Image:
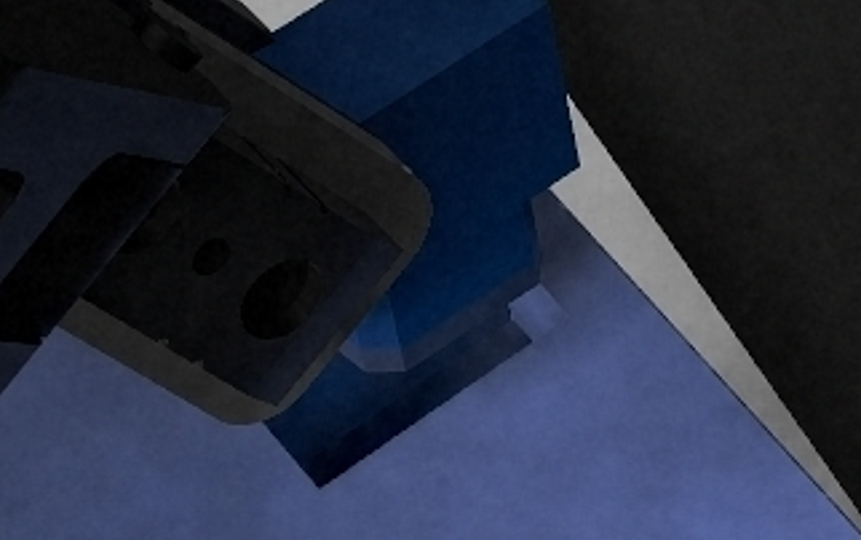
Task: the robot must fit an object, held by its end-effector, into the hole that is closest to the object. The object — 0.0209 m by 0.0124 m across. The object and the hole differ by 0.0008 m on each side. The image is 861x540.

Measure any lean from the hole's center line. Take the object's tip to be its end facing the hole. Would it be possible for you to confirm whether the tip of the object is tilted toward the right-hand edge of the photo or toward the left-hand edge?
It is tilted toward the left-hand edge.
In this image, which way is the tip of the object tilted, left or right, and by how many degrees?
Left, 7 degrees
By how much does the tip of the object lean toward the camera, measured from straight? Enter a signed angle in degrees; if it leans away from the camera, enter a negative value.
10°
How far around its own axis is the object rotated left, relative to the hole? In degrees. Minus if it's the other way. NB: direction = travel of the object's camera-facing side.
-7
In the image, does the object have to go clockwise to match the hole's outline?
Yes.
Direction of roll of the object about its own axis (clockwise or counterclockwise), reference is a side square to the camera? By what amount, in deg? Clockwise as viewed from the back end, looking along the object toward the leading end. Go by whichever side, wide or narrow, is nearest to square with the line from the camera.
counterclockwise, 30°
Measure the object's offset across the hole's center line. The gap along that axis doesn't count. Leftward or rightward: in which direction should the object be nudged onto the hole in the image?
Leftward
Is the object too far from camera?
No
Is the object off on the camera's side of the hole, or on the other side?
the camera's side
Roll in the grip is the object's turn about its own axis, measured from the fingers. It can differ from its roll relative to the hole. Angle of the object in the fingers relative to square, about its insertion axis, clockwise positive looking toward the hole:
-7°
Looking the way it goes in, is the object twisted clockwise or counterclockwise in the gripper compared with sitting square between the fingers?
It's twisted counterclockwise in the gripper.
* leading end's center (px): (438, 301)
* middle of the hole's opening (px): (393, 344)
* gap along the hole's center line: 4.9 mm
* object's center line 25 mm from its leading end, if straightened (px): (356, 101)
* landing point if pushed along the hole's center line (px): (453, 339)
